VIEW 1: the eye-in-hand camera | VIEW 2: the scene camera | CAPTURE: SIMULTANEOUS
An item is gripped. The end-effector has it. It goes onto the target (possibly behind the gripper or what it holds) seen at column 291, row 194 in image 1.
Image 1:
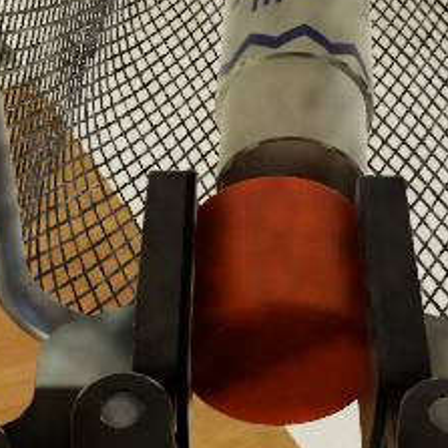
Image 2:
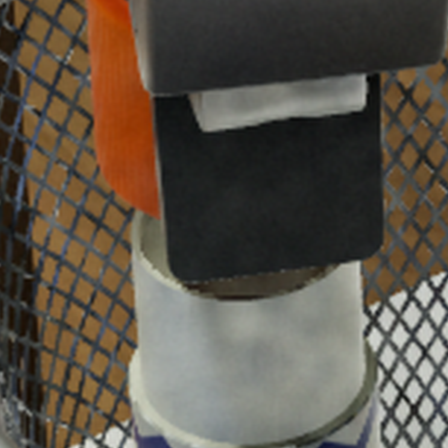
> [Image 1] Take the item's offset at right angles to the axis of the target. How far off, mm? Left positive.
2.0 mm

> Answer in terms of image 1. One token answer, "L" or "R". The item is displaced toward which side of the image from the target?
L

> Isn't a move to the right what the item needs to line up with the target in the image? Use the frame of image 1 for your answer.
Yes

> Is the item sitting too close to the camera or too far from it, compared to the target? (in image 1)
Too far

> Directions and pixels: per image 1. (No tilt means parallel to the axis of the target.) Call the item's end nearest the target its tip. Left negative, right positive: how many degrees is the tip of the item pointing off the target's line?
-3°
